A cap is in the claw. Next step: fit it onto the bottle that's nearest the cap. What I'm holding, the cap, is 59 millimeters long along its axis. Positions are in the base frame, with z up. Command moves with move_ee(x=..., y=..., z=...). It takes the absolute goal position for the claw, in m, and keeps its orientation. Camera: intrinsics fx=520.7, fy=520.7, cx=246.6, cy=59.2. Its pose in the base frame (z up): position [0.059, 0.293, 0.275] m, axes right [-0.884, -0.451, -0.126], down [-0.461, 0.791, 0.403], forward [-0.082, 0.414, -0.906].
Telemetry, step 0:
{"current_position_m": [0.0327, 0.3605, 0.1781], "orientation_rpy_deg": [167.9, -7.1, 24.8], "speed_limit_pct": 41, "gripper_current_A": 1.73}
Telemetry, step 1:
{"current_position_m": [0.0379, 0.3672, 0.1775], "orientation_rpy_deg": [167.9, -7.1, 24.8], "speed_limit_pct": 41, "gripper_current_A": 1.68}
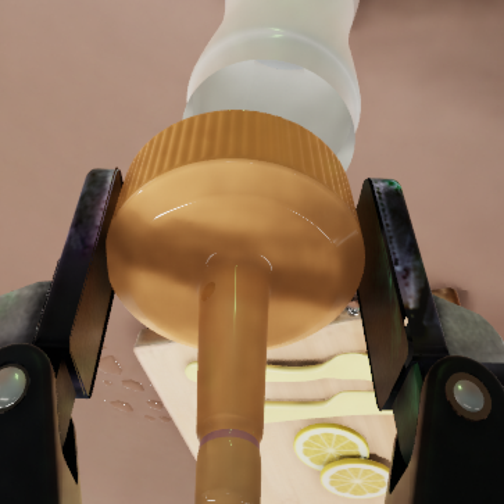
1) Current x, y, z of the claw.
[0.0379, 0.3672, 0.1775]

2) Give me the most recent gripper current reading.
1.68 A

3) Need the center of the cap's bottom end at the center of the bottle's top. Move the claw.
move_ee(x=0.0355, y=0.3616, z=0.1398)

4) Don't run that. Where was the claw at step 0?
[0.0327, 0.3605, 0.1781]
